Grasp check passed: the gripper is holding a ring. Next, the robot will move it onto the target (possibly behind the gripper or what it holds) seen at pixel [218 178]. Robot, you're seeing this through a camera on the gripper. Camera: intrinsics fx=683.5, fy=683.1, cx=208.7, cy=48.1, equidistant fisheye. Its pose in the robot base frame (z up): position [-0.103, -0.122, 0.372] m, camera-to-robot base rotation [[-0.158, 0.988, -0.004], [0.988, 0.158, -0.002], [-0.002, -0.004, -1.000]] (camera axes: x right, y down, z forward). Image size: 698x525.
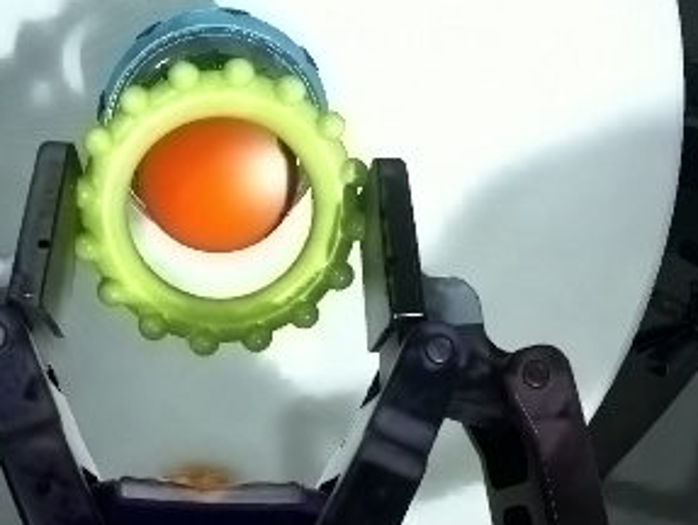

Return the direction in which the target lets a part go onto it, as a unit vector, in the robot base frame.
[0.00, 0.00, -1.00]
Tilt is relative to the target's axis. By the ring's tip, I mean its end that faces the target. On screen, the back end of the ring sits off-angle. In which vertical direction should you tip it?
Down
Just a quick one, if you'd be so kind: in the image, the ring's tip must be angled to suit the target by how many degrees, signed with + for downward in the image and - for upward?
-5°
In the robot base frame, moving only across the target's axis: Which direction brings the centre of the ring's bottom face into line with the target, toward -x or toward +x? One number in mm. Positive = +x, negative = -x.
-5
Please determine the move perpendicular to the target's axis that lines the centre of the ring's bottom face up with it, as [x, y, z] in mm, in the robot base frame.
[-4.8, -0.8, 0.0]
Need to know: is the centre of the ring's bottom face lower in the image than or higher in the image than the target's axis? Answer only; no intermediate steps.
lower
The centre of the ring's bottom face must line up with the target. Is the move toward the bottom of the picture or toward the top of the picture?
up
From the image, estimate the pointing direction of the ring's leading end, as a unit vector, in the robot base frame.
[0.08, 0.01, -1.00]
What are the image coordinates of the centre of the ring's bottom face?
(219, 205)
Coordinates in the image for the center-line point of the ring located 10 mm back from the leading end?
(220, 211)
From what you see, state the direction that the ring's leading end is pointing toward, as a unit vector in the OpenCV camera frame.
[0.00, 0.08, 1.00]
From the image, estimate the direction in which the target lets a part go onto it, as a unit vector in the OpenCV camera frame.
[0.00, 0.00, 1.00]
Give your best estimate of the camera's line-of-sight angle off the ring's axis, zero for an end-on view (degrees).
8
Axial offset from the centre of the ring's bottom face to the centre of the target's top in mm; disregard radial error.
Unclear from nearly end-on: roughly 0 to 12 mm. A look from the side would settle it.
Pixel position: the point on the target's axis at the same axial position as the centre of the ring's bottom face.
(219, 185)
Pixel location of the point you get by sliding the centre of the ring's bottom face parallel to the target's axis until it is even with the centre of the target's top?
(219, 197)
